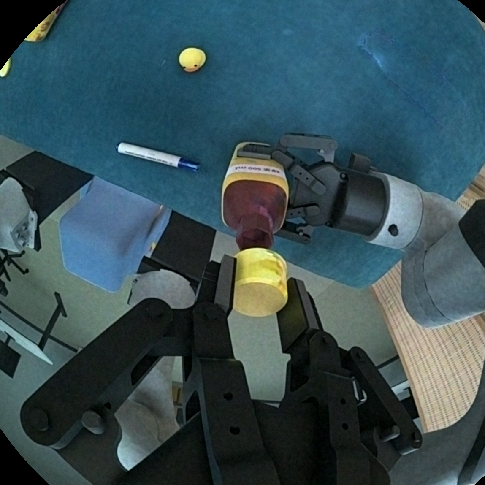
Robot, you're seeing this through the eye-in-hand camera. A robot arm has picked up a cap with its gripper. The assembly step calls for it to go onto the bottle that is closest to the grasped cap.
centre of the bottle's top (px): (254, 242)
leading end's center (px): (257, 270)
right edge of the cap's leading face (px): (287, 270)
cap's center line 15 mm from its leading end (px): (257, 289)
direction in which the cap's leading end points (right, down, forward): [0.00, -0.61, 0.79]
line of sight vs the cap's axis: 43.0°
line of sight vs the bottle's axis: 37.9°
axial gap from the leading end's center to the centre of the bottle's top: 0.0376 m
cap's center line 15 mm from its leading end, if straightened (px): (258, 290)
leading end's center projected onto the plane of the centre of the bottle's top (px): (257, 232)
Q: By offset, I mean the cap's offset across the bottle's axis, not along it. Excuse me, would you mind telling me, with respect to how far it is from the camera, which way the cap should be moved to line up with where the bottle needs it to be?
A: Farther from the camera
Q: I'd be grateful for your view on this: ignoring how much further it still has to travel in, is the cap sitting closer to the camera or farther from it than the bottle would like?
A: closer
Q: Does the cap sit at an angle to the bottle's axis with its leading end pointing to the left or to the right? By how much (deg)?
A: 1.7° right
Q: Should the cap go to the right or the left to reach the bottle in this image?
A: The left
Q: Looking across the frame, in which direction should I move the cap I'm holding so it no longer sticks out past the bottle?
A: To the left.
